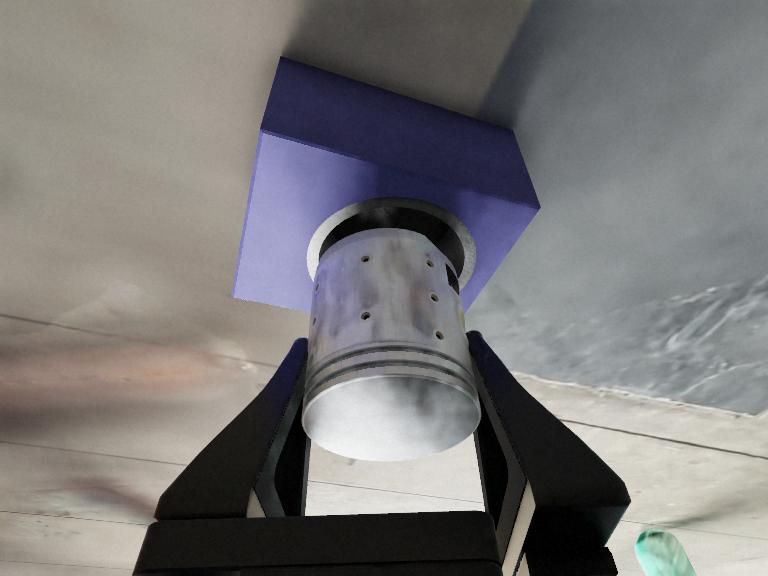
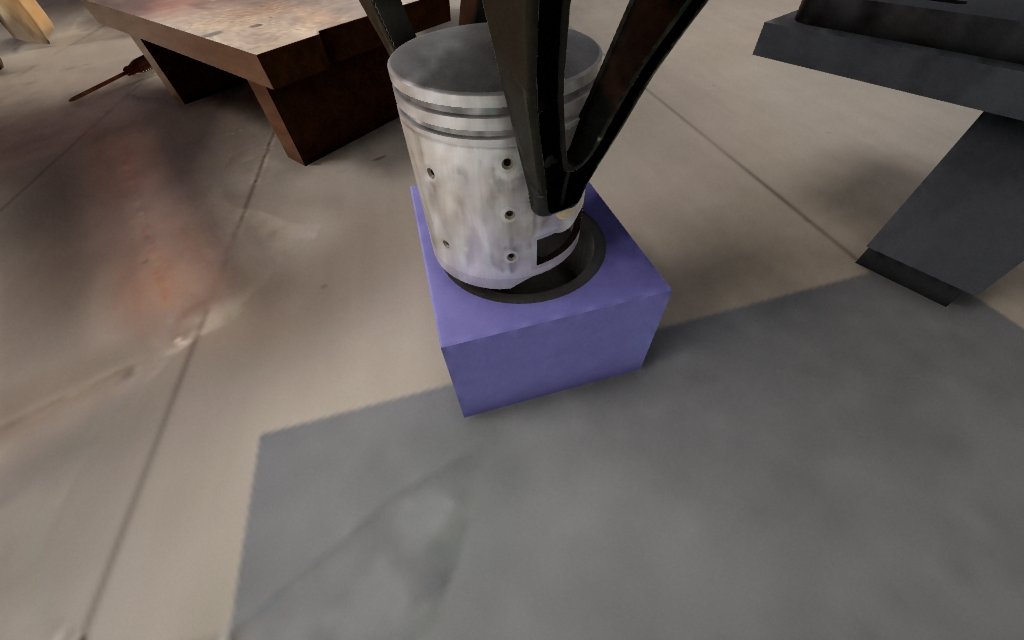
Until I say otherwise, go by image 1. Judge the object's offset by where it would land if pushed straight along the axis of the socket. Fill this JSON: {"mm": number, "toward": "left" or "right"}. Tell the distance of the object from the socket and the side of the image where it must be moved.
{"mm": 2.6, "toward": "right"}
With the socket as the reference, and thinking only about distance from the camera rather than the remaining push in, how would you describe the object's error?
Further from the camera than the target
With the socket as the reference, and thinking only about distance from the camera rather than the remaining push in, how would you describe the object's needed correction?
Closer to the camera
